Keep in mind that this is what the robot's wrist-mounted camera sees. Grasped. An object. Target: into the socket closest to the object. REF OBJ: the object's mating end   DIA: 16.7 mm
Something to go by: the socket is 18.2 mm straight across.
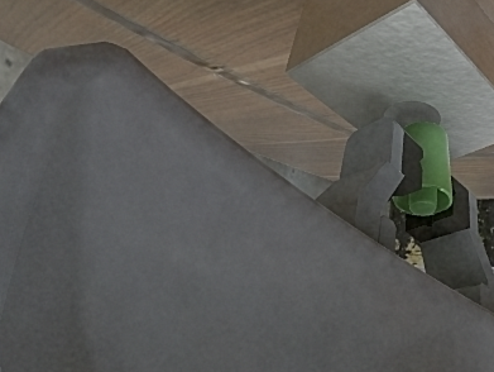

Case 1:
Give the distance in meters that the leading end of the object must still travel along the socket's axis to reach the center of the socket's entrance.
0.0038 m

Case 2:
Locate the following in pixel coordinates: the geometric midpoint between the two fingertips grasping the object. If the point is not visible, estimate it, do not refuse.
[415, 161]

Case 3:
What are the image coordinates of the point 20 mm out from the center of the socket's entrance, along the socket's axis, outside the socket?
[410, 172]

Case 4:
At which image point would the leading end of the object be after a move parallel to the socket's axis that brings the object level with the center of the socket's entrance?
[423, 127]

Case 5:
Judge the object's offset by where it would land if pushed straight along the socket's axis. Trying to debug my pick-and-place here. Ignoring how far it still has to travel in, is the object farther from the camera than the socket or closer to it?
Farther

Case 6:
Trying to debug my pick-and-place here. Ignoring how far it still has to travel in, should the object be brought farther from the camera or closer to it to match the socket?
Closer

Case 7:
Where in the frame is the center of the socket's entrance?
[412, 119]

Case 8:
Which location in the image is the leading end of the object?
[423, 137]

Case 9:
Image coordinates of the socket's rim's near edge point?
[412, 100]

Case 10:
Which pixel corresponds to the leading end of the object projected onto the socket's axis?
[411, 128]

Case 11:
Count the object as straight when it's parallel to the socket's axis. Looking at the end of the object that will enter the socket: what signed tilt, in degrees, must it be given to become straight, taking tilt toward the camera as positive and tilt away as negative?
4.0°

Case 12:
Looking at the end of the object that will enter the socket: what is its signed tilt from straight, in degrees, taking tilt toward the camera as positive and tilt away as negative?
-4.0°

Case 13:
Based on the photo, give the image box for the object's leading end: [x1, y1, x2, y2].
[399, 121, 447, 151]
